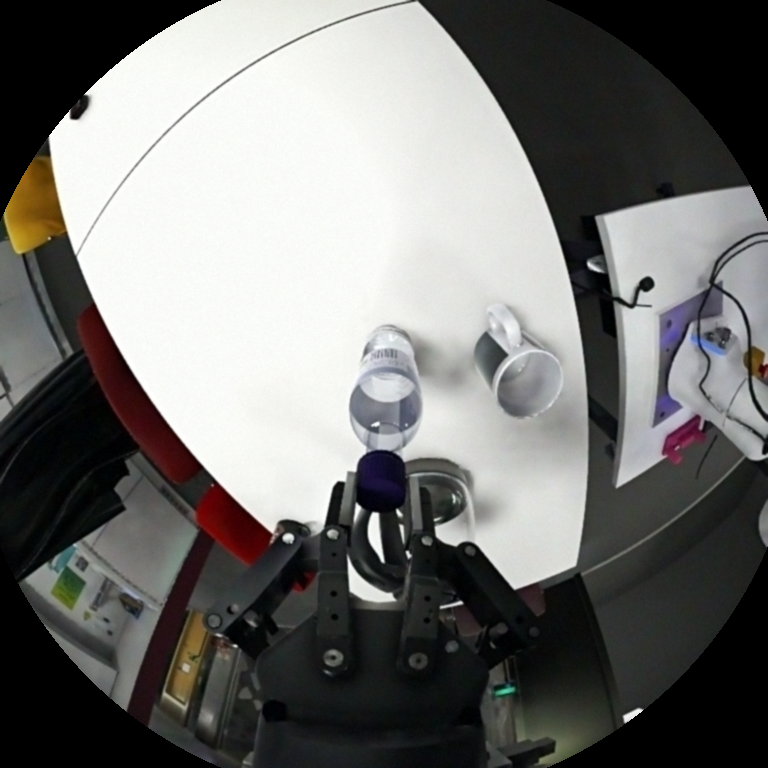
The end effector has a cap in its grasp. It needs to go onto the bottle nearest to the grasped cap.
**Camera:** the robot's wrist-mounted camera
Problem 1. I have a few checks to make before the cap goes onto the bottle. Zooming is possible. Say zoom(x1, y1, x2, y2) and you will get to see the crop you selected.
zoom(300, 380, 450, 530)
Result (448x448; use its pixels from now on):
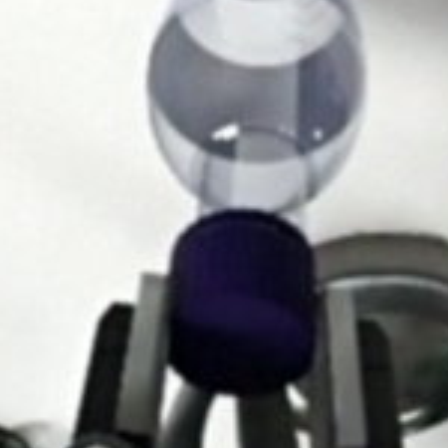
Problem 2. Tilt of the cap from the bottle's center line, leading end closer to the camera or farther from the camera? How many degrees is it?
0.8° farther
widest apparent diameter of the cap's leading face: 145 px
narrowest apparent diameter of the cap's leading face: 104 px
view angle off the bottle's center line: 38.7°
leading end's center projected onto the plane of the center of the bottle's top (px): [247, 160]
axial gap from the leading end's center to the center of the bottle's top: 34.4 mm
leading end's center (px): [242, 261]
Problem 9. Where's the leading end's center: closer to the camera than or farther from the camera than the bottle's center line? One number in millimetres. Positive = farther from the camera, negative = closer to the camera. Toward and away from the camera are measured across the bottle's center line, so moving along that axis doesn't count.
-5.6
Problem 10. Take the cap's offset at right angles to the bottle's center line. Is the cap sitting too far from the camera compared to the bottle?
No
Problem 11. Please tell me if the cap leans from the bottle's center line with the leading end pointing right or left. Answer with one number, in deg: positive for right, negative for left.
-0.6
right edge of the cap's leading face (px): [315, 263]
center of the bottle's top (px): [253, 178]
